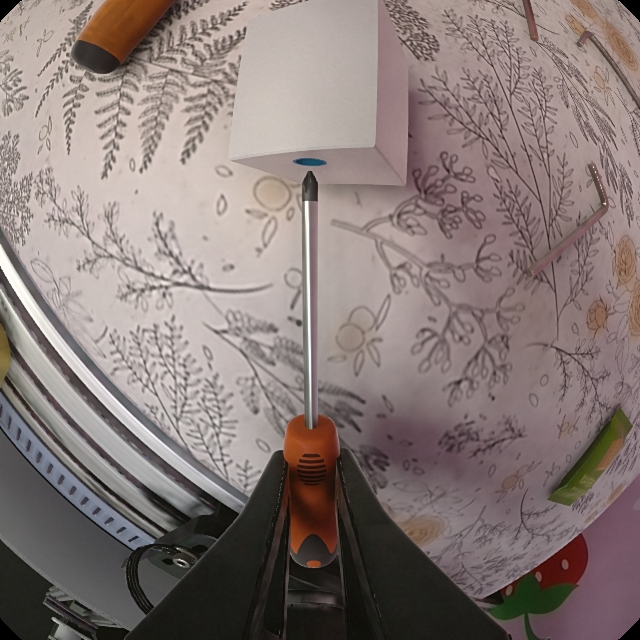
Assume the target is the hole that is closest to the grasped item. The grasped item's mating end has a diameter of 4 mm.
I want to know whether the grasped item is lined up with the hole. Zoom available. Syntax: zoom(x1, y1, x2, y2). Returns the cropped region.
zoom(260, 150, 420, 310)
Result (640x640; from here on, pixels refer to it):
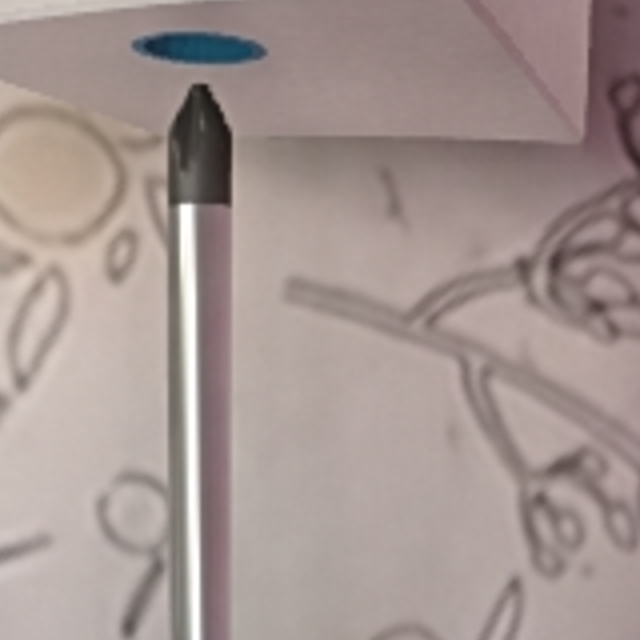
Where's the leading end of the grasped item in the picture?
(200, 84)
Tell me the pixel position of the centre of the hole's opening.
(198, 49)
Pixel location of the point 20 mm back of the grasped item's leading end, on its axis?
(198, 404)
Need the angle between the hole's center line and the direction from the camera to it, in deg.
75.7
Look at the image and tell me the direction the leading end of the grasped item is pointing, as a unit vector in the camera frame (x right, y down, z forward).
[0.01, -0.95, -0.30]
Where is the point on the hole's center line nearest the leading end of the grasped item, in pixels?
(197, 72)
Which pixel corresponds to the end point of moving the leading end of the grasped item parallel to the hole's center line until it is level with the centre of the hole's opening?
(201, 62)
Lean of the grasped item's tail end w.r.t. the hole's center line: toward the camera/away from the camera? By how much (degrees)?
2.0 deg away
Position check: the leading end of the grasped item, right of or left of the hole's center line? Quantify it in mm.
0.2 mm right
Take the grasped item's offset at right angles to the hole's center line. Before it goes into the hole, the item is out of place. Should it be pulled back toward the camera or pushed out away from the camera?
Pulled back
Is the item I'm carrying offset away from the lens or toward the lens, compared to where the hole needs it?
It's offset away from the lens.
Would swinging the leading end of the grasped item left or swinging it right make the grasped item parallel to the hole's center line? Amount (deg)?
3.2 deg right
